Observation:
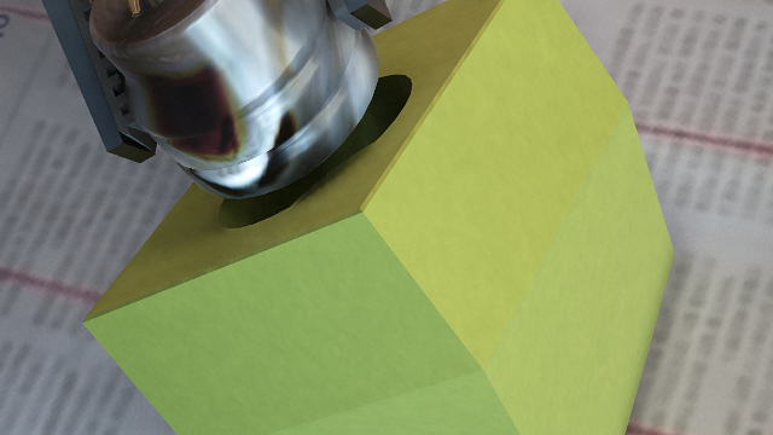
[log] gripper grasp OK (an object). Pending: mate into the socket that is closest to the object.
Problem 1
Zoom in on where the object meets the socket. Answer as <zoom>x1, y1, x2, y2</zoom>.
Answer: <zoom>80, 0, 470, 390</zoom>
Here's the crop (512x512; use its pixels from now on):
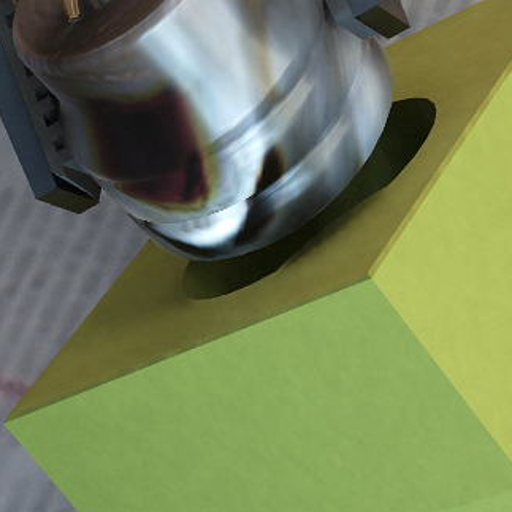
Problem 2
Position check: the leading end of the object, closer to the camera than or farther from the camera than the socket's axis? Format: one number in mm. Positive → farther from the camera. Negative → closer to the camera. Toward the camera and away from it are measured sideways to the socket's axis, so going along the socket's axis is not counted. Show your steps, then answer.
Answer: Leading end at (269, 144), socket at (307, 196)
Gap along the axis ≈ 9.3 mm
Pushed straight in, it lands at (307, 194)
Its miss has a component of 1.5 px farther from the camera
Scale that way ≈ 1.86 px/mm
Offset = 1.5 / 1.86 = 0.8 mm
=> 0.8
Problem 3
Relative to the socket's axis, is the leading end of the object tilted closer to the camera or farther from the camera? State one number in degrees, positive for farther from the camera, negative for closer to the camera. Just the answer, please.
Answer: 20
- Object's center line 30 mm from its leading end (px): (147, 5)
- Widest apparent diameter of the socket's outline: 314 px
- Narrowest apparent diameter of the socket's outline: 84 px
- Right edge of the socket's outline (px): (432, 101)
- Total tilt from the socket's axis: 20°
